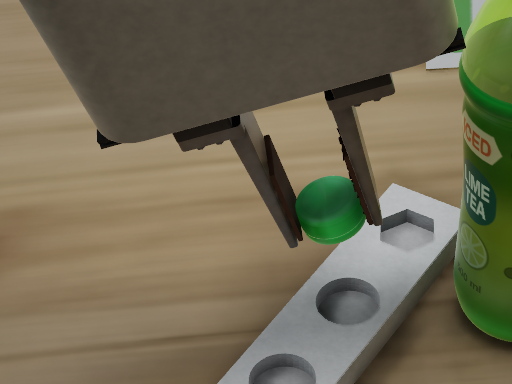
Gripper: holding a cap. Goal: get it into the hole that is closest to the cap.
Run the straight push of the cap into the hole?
Not yet. Swing the cap's top 14° to the right, pivoting on its bottom. Move the cap 4.2 mm to the right and 2.2 mm nearer to the camera. Then slide it straight in.
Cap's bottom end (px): (335, 220)
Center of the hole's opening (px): (347, 300)
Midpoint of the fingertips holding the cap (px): (332, 213)
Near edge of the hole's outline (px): (349, 324)
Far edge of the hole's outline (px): (346, 277)
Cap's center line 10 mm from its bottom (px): (329, 205)
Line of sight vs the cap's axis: 46°
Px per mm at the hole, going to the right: 2.1
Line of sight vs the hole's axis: 43°
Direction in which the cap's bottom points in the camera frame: [0.31, 0.69, 0.66]

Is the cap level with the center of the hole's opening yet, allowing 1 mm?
No
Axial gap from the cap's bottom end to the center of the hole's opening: 50.7 mm
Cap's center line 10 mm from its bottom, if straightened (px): (334, 204)
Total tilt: 14°
